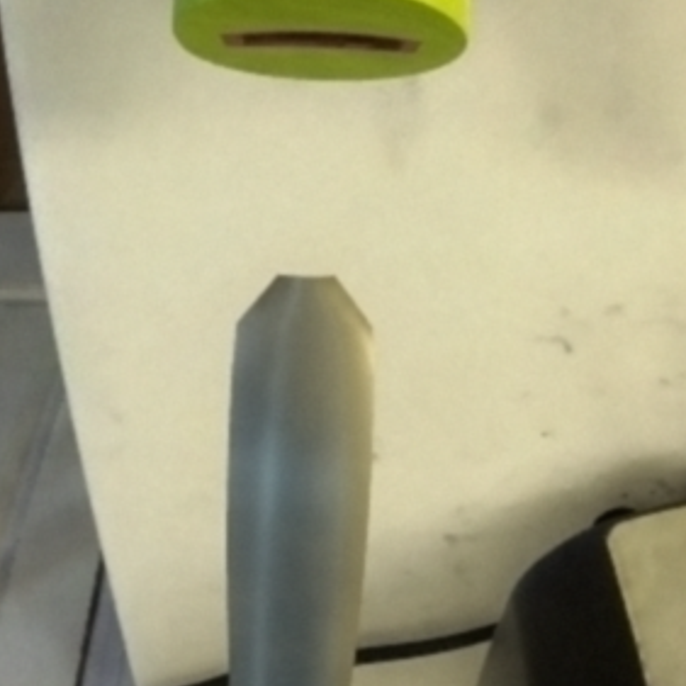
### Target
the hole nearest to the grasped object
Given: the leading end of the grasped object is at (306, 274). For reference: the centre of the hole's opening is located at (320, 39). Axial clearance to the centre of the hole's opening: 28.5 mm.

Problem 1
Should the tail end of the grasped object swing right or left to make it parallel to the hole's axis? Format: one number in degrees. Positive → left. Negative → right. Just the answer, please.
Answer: 0
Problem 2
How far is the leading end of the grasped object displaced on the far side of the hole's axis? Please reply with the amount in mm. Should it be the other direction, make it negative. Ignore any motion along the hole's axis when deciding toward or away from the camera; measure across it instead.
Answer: 2
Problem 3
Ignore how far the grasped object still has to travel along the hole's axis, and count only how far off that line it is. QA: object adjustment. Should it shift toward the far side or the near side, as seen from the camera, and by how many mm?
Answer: Near side, 2 mm
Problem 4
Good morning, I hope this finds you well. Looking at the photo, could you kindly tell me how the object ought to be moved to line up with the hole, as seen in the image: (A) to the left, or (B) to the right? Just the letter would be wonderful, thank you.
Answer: B
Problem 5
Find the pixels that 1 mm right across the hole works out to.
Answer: 8.7
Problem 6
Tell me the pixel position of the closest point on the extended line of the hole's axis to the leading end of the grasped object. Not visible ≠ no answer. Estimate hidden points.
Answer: (314, 273)
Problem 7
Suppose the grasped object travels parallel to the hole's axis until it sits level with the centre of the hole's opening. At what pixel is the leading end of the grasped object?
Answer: (313, 46)
